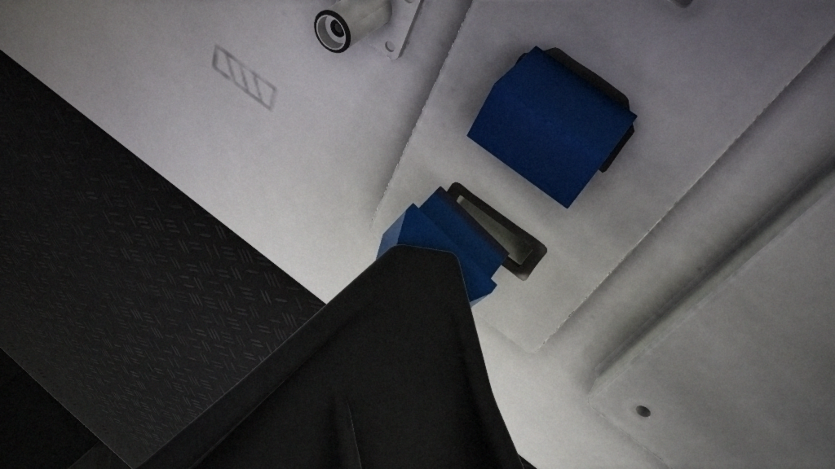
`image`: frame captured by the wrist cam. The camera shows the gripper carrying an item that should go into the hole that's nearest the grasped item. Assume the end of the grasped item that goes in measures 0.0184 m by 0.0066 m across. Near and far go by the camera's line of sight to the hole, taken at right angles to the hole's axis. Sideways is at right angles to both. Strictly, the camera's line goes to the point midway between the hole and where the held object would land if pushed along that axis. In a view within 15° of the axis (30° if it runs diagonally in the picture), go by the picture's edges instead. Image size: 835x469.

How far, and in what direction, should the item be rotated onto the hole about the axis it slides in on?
12 degrees counterclockwise
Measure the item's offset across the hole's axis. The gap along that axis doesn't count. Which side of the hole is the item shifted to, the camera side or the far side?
The camera side, 10 mm.
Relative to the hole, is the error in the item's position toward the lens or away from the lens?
Toward the lens
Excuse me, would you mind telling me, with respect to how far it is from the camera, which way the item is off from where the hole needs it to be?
Too near the camera
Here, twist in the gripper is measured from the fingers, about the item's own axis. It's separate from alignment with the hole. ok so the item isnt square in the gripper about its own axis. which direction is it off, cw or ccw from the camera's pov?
cw
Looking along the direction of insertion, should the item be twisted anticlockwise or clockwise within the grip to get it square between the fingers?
anticlockwise
